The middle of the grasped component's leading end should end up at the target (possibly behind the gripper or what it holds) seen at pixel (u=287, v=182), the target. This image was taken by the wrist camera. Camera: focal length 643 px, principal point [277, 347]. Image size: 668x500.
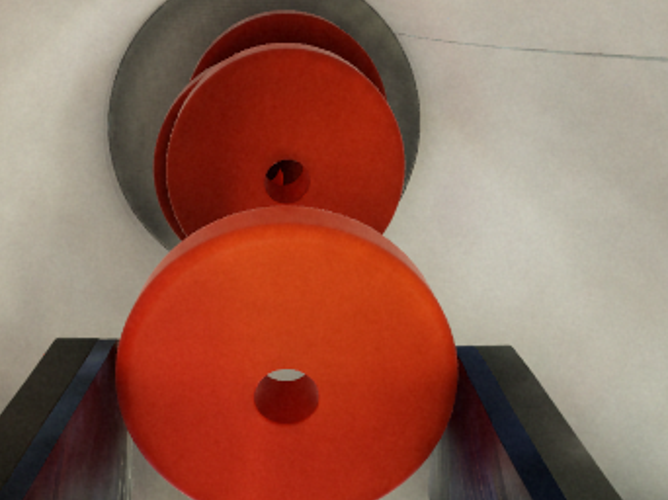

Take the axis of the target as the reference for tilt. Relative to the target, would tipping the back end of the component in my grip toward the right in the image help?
Yes
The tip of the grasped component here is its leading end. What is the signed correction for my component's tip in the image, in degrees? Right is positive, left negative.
-2°
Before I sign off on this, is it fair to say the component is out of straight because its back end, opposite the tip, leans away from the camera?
No
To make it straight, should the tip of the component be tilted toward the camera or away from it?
The tip should be tilted 5° toward the camera.
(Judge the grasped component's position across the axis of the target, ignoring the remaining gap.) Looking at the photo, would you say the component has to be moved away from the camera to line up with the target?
No
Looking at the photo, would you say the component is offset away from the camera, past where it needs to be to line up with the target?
Yes
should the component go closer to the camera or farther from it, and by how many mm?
closer to the camera, 10.8 mm
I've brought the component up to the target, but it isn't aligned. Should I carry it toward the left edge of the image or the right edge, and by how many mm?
The right edge, 4.0 mm
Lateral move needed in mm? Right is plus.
4.0 mm
